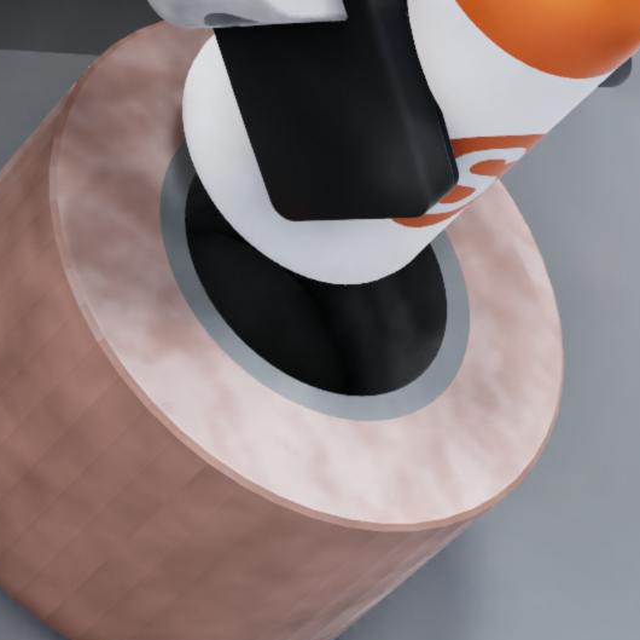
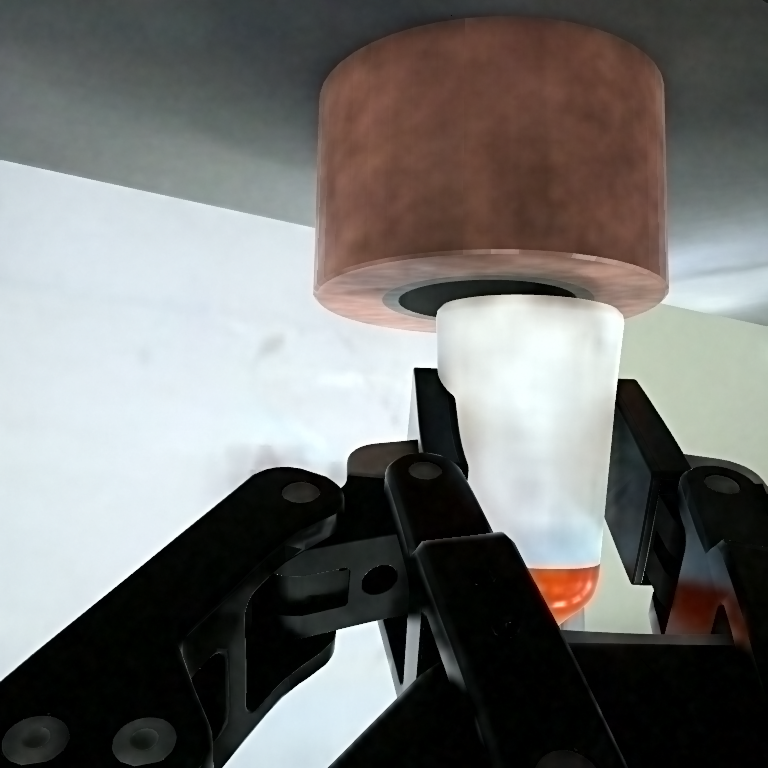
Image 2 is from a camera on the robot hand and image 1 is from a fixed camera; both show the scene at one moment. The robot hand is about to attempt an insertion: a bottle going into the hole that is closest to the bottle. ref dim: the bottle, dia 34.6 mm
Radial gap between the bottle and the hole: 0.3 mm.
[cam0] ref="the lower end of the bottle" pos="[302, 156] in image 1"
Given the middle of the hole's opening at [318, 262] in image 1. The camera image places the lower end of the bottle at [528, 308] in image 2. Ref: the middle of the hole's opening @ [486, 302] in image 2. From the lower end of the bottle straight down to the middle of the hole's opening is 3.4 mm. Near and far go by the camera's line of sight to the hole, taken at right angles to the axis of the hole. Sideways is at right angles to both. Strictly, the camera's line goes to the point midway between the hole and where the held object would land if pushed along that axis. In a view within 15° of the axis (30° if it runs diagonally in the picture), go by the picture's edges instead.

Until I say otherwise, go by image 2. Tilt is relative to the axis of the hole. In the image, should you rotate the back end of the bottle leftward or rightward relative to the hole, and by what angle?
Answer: Rightward, 2.3°
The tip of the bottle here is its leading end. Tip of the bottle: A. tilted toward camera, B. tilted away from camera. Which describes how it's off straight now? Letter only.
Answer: A
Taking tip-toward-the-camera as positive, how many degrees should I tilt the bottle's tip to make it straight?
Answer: -3.9 degrees
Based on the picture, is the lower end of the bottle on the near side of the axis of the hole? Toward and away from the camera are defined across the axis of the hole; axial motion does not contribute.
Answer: Yes
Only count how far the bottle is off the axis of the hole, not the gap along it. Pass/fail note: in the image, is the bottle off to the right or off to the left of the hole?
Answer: Off to the right
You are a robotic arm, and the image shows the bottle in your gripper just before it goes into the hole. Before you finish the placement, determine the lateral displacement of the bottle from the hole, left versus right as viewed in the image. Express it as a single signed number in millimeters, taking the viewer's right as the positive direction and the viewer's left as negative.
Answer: +8.1 mm
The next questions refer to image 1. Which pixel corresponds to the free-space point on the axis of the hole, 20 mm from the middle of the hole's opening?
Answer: [410, 171]
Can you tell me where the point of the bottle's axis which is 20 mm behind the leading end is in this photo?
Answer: [399, 74]
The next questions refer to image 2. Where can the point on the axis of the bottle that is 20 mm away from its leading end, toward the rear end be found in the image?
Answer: [524, 414]
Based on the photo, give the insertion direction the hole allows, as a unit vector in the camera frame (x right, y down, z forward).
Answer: [0.02, -0.99, 0.13]
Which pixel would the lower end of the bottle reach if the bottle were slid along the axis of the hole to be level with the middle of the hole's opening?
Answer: [528, 290]
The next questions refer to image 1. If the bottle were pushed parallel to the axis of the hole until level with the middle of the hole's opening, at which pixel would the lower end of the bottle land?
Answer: [287, 172]
